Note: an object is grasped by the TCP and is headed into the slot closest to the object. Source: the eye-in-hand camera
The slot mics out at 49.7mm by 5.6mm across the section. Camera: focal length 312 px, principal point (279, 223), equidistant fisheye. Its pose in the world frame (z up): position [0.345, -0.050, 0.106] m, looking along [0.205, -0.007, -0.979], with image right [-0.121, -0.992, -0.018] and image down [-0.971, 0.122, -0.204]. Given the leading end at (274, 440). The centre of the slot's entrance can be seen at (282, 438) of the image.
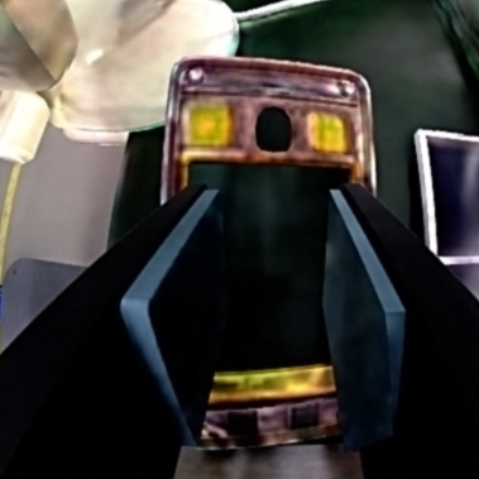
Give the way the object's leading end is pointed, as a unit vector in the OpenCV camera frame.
[0.00, 1.00, -0.01]
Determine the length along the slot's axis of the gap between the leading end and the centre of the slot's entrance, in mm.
2.6 mm
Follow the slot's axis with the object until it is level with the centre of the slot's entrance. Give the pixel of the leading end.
(275, 446)
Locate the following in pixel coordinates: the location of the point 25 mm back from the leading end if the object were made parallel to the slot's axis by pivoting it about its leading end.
(272, 364)
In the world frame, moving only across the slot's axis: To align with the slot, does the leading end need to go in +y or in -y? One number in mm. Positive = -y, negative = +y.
1.9
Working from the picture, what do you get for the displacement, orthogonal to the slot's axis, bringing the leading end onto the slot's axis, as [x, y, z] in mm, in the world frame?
[0.7, -1.9, -2.9]
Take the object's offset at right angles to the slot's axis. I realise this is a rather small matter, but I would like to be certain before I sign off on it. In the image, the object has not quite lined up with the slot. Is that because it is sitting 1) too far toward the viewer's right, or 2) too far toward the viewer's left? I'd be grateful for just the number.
2
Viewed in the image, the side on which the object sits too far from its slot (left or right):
Left
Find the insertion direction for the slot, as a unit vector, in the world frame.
[-0.95, 0.11, -0.31]
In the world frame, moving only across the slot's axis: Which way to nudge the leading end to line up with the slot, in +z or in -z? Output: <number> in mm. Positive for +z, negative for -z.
-2.9
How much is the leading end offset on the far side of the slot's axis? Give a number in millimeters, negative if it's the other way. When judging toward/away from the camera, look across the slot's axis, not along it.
-3.0
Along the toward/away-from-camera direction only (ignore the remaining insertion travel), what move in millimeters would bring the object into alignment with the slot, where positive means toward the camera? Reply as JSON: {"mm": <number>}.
{"mm": -3.0}
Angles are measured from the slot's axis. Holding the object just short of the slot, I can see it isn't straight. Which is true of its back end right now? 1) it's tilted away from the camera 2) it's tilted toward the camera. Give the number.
1
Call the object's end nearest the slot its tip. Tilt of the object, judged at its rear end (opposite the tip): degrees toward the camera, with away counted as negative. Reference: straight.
-7°
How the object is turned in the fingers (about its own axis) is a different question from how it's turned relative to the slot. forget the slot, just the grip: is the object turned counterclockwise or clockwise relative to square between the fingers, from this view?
counterclockwise
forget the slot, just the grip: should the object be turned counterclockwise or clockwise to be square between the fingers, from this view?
clockwise
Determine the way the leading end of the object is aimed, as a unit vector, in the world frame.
[-0.97, 0.12, -0.19]
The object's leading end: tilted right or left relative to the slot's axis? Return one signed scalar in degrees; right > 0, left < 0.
-1
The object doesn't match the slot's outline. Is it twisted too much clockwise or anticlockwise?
anticlockwise
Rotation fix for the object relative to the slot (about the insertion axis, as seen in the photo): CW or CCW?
CW
